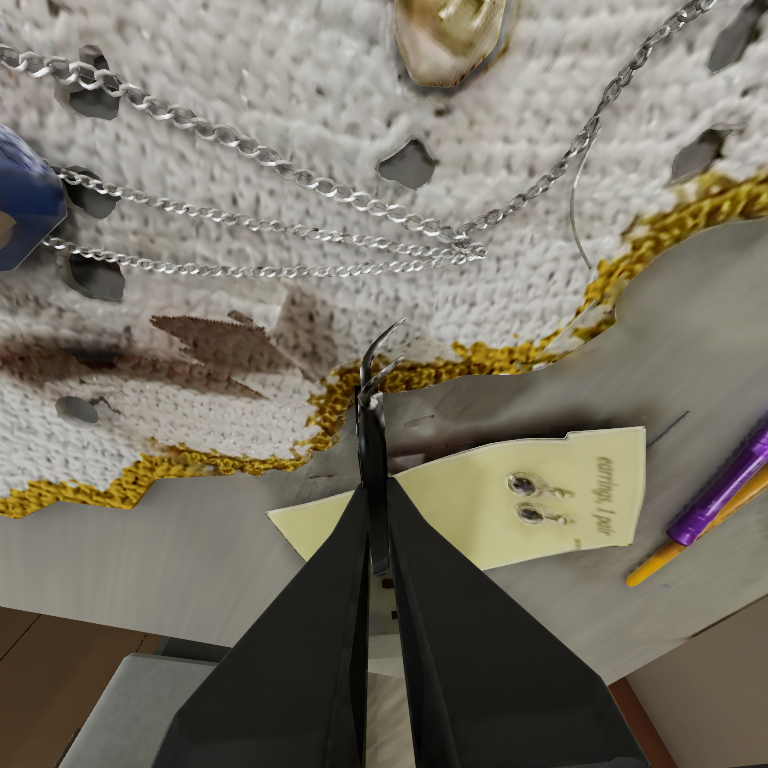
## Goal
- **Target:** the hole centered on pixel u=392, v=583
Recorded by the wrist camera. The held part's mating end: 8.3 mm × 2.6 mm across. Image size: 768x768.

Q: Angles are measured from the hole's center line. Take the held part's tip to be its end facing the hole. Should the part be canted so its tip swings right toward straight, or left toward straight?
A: Left

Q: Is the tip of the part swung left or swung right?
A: It's swung right.

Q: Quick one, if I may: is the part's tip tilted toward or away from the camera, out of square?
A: Away

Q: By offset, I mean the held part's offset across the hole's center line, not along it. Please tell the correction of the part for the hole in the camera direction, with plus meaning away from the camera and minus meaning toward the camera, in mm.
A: +2 mm

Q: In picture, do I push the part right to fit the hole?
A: Yes

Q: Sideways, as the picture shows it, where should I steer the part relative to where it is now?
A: Further right

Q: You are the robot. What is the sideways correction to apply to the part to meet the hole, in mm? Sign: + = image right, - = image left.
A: +6 mm

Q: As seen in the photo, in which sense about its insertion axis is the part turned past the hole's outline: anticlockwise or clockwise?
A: anticlockwise

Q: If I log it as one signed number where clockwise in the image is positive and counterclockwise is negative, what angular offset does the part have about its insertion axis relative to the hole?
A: -10°

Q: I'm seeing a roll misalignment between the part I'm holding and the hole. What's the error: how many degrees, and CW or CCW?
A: 10° CCW

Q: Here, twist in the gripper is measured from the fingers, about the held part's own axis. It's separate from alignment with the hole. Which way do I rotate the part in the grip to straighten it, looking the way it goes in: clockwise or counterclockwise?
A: clockwise
